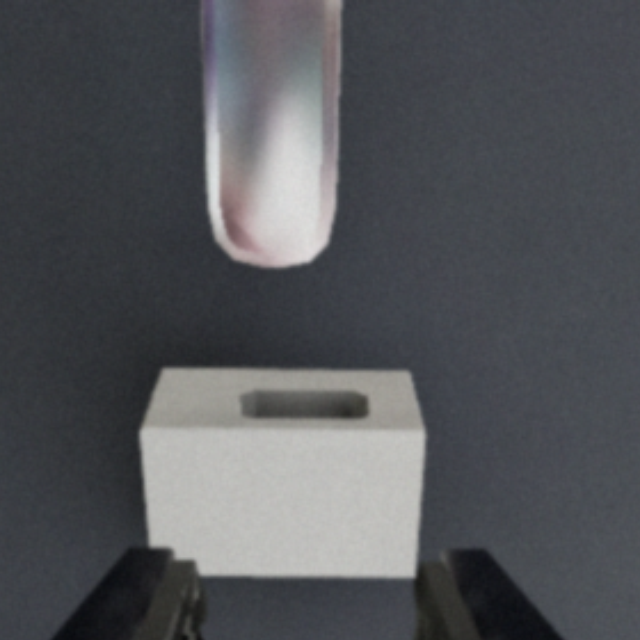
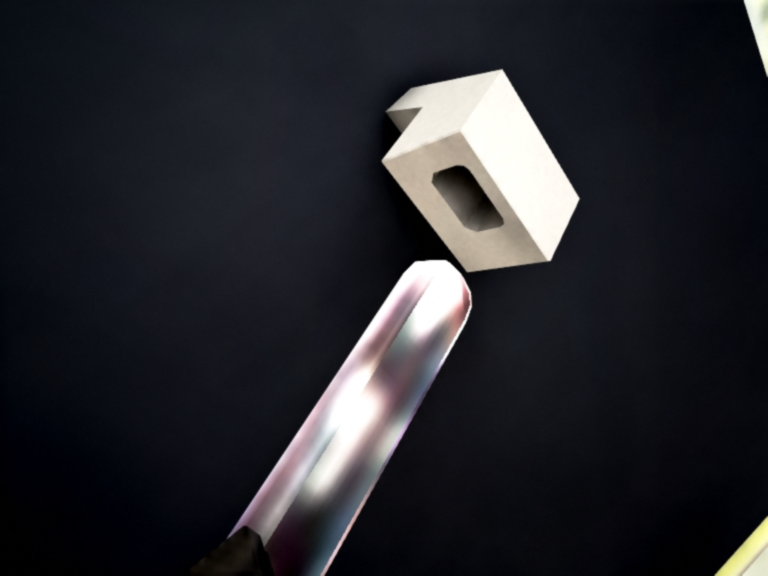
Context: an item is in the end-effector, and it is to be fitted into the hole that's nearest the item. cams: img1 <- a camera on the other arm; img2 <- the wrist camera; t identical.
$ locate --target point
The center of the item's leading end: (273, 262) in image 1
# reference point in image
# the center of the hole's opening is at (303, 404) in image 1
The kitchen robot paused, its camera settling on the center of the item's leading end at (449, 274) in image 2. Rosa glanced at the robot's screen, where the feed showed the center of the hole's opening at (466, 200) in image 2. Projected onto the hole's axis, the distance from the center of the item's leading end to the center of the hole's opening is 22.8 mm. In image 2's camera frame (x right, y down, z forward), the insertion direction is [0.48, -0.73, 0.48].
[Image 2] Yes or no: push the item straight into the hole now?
No. Turn the item 3° counterclockwise, as seen from its tail end. Shift the item 0.0057 m left. Then guide it straight in.
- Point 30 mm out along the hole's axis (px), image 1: (305, 206)
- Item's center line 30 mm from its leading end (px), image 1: (272, 26)
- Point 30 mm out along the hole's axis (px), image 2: (415, 284)
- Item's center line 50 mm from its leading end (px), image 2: (338, 455)
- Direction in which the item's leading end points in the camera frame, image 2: [0.50, -0.73, 0.47]
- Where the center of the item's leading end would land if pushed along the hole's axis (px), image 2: (486, 211)
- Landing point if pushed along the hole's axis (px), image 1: (274, 410)
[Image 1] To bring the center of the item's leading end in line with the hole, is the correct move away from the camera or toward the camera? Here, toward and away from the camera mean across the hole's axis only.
Away
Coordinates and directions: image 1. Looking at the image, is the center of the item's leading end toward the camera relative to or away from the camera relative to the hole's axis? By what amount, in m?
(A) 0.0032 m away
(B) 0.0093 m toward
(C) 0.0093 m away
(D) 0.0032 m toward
D
